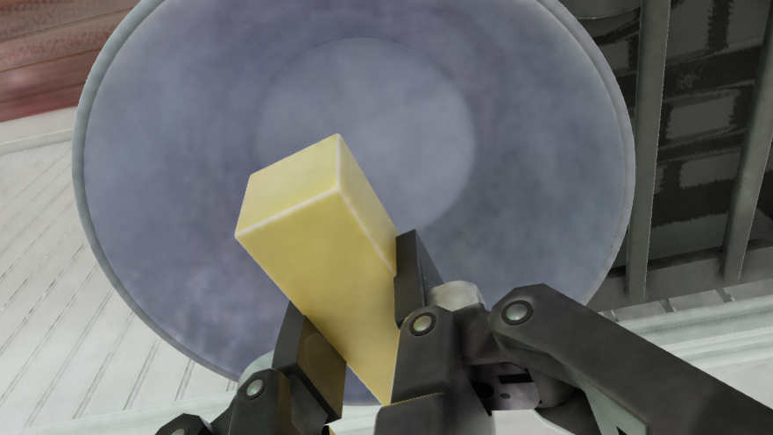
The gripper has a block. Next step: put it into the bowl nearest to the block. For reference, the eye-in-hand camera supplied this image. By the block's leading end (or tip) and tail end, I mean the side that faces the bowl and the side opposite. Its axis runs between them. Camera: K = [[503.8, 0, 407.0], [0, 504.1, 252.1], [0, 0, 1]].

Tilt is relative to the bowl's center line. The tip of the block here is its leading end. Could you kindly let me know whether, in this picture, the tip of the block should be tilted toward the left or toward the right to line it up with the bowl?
The tip should be tilted toward the right.
